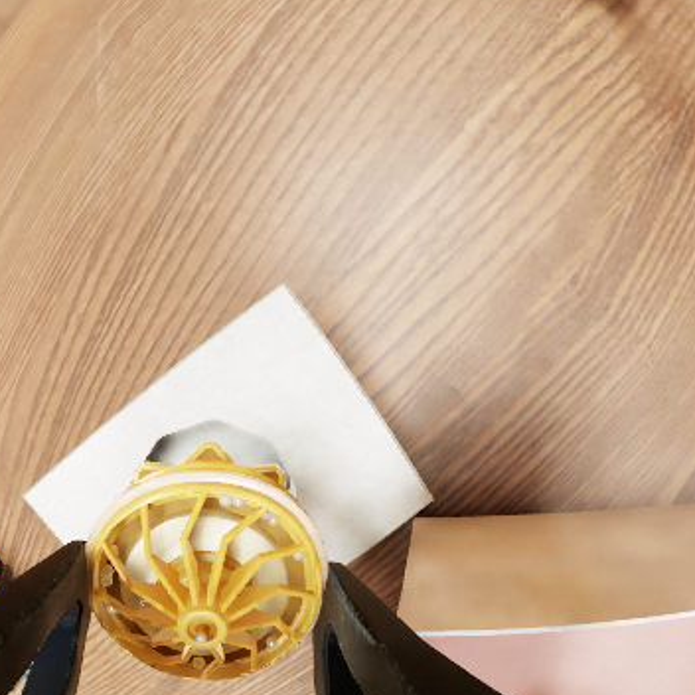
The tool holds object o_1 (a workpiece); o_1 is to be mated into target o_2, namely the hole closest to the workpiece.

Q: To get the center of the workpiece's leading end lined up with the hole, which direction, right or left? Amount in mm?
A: 0.4 mm right
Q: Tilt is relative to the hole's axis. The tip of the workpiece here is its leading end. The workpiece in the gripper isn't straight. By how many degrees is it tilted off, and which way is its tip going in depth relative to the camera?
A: 3.8°, tip toward the camera
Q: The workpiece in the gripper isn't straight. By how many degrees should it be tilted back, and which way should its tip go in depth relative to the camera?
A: 3.8°, tip away from the camera
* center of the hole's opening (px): [212, 503]
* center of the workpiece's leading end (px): [208, 540]
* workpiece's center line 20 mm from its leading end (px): [203, 583]
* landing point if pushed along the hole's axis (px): [211, 503]
